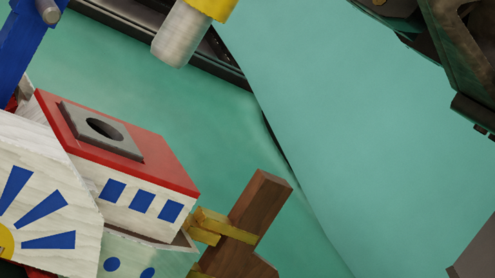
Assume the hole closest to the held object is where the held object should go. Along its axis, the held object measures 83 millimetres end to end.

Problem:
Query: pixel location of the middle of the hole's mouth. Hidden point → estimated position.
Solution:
[104, 129]
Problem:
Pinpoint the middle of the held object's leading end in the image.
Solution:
[164, 60]
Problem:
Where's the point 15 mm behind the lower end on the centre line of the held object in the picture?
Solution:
[187, 22]
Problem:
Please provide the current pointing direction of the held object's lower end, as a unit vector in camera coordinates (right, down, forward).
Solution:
[-0.52, 0.84, 0.13]
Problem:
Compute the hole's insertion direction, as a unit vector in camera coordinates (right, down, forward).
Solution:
[-0.50, 0.83, 0.25]
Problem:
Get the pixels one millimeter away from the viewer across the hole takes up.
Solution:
0.9
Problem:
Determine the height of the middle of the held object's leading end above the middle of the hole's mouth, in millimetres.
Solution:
32.8
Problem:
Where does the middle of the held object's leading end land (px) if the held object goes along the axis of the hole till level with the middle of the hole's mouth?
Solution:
[118, 140]
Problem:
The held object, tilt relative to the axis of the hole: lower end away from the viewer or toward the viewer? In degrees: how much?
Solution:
7.1° toward
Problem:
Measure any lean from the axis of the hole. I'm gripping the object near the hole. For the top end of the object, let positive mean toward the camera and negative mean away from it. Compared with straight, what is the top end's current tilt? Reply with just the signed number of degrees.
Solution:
-7.1
